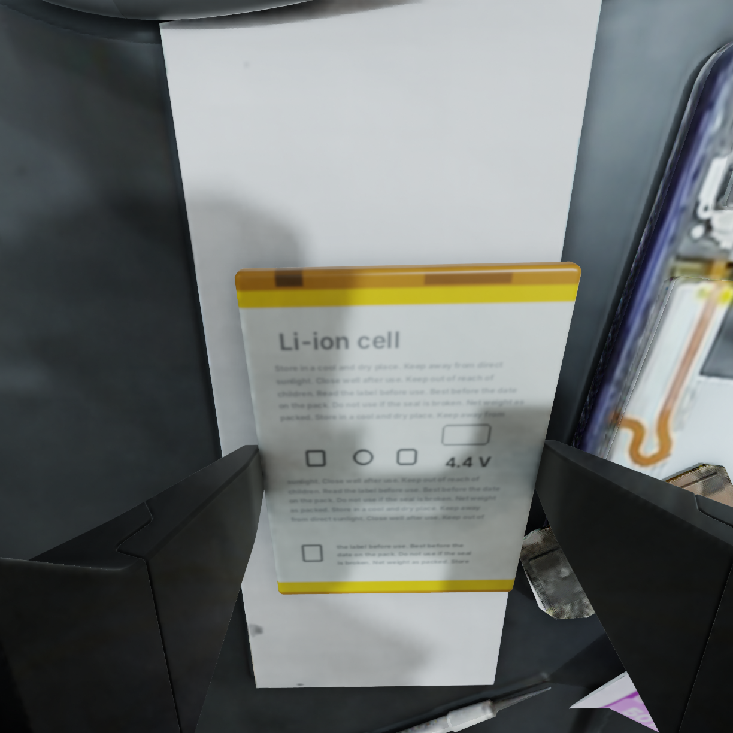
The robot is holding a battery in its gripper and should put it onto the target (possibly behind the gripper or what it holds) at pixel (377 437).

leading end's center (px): (398, 453)
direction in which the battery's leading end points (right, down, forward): [0.00, -0.47, 0.88]
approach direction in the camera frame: [-0.01, -0.39, 0.92]

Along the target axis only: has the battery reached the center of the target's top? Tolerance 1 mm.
no
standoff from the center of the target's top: 27 mm
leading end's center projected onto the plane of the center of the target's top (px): (389, 405)

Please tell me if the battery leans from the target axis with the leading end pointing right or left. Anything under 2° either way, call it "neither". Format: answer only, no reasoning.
neither

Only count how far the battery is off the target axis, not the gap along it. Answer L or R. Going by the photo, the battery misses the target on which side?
R

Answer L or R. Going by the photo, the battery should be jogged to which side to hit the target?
L

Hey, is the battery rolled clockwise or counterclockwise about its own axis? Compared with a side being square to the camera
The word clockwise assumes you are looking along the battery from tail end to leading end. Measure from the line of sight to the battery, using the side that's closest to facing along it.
clockwise

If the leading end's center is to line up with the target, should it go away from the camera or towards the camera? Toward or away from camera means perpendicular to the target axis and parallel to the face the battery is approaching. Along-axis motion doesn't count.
away

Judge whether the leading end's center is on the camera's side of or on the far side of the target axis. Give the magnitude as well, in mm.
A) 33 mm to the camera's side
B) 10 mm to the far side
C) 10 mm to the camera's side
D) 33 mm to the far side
C

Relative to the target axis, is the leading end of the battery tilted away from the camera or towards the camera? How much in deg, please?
towards, 5°

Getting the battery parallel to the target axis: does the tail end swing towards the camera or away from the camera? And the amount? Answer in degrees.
towards, 5°
